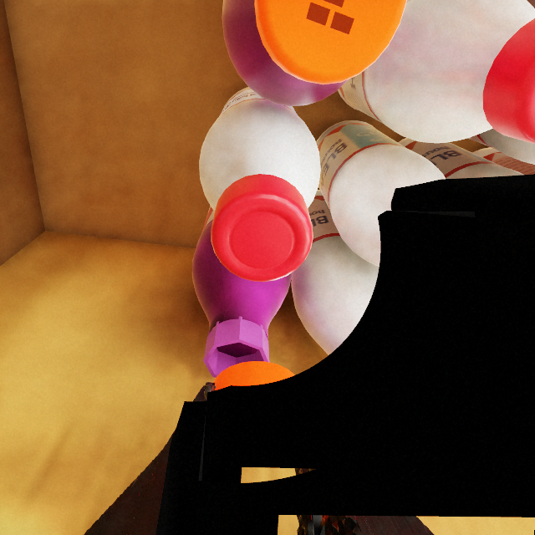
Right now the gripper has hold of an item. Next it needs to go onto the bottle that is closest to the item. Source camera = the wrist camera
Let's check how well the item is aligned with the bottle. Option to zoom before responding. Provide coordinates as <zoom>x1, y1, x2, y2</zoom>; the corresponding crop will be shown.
<zoom>130, 290, 340, 500</zoom>
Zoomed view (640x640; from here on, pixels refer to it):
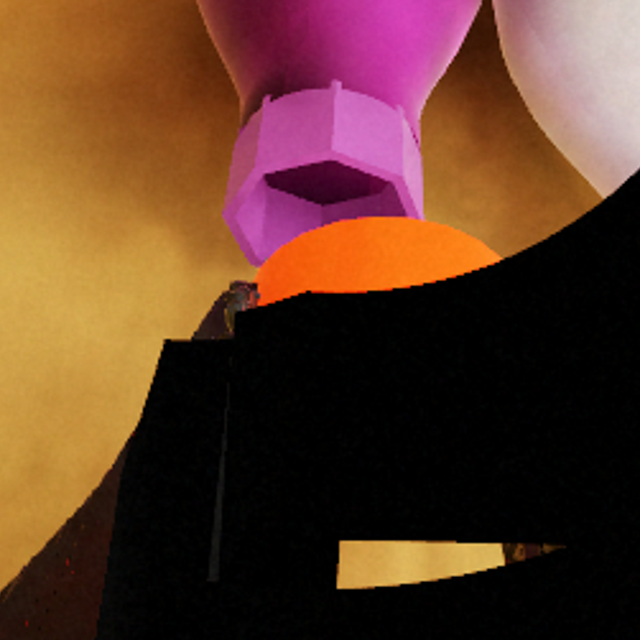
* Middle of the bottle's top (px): (324, 222)

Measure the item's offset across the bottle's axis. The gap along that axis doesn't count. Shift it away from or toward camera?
Away

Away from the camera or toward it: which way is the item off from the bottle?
toward
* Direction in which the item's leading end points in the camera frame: [-0.02, -0.56, 0.83]
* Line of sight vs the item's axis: 54°

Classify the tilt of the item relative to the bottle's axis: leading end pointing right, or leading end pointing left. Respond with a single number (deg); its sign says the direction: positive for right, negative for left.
0
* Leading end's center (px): (384, 306)
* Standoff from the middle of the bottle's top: 1.34 cm
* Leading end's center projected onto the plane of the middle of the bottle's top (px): (384, 213)
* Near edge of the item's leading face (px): (389, 216)
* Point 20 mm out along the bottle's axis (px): (314, 369)
